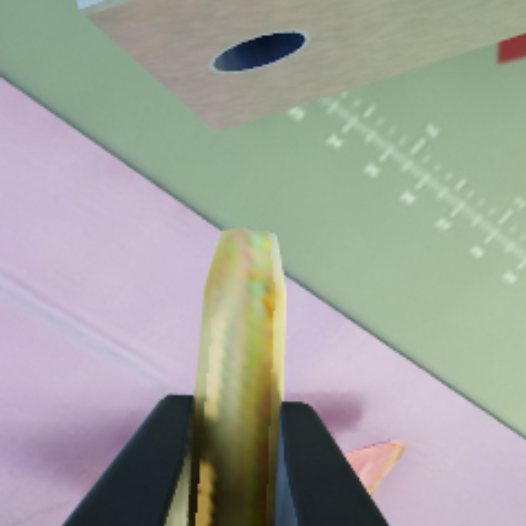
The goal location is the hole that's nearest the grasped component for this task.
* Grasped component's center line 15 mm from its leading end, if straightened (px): (288, 365)
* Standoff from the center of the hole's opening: 17.9 mm
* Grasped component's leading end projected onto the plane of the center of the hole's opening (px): (202, 66)

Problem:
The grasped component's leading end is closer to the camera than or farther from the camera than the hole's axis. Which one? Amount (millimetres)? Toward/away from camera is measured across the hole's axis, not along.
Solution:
0.8 mm closer
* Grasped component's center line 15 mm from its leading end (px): (239, 371)

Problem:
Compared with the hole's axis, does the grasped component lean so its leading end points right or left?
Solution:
Right

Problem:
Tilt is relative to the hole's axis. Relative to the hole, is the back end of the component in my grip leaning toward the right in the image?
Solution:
No
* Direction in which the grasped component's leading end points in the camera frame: [0.06, -0.99, 0.16]
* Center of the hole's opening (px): (259, 52)
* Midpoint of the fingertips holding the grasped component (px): (234, 444)
